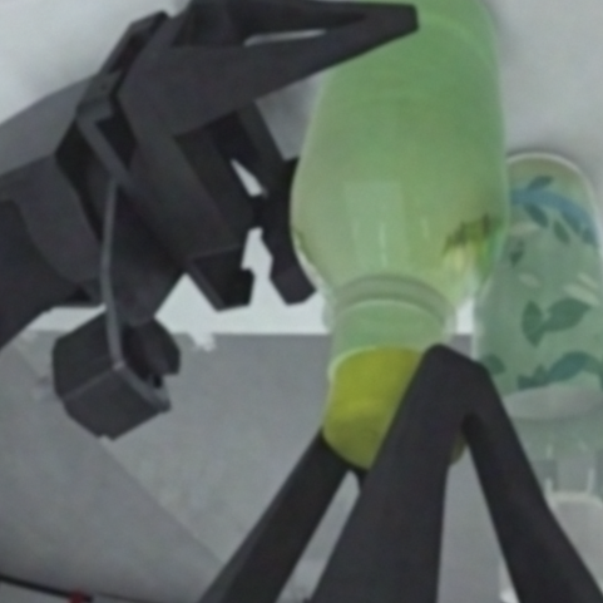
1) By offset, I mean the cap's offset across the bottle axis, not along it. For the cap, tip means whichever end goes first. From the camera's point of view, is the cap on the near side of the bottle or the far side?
The near side.
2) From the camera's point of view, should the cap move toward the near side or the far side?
Toward the far side.
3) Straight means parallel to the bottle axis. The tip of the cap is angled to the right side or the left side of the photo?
It is angled to the right side.
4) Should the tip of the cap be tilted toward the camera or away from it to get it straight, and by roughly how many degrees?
Toward the camera, 3°
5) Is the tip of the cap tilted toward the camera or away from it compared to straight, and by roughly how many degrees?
Away from the camera, 3°
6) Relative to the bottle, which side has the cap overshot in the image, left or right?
Right
